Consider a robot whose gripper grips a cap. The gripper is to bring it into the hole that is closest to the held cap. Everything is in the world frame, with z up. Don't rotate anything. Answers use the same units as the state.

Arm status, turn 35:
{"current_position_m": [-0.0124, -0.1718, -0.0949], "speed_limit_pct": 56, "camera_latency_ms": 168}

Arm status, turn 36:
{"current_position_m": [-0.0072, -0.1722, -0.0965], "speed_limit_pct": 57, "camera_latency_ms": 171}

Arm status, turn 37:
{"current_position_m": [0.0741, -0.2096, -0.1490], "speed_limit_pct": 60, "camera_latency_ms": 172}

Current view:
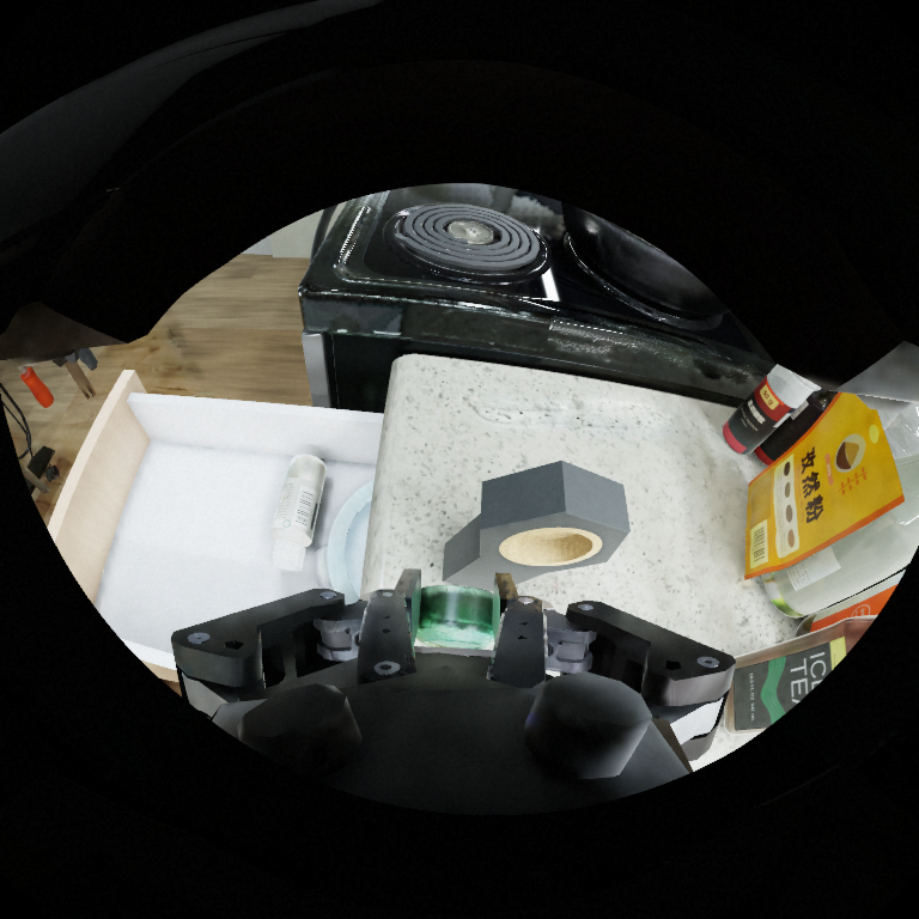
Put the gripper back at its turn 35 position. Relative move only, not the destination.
[-0.0865, 0.0378, 0.0541]
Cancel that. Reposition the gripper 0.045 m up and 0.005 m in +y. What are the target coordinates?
[0.0741, -0.2046, -0.1040]
